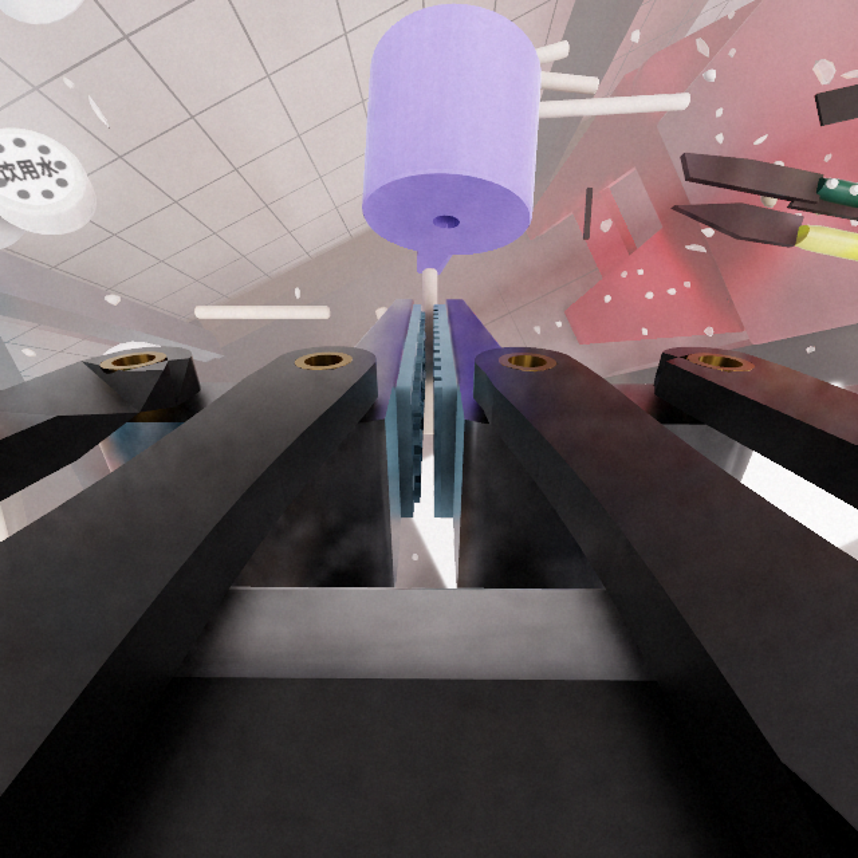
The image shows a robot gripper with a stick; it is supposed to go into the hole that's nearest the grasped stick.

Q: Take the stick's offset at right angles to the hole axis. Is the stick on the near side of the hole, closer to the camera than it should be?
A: No
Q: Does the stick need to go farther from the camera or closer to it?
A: Closer to the camera, by 10.4 mm.
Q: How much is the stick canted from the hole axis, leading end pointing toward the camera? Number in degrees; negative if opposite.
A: -1.6
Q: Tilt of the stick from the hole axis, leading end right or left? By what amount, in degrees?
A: 3.3° left
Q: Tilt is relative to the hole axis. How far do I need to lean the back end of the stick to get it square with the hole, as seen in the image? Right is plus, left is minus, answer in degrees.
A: -3.3°
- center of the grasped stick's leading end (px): [429, 270]
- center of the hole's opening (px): [446, 222]
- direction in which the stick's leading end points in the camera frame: [0.00, -1.00, 0.01]
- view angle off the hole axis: 64.6°
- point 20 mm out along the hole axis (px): [441, 300]
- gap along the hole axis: 8.7 mm
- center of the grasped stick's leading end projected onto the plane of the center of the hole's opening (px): [431, 239]
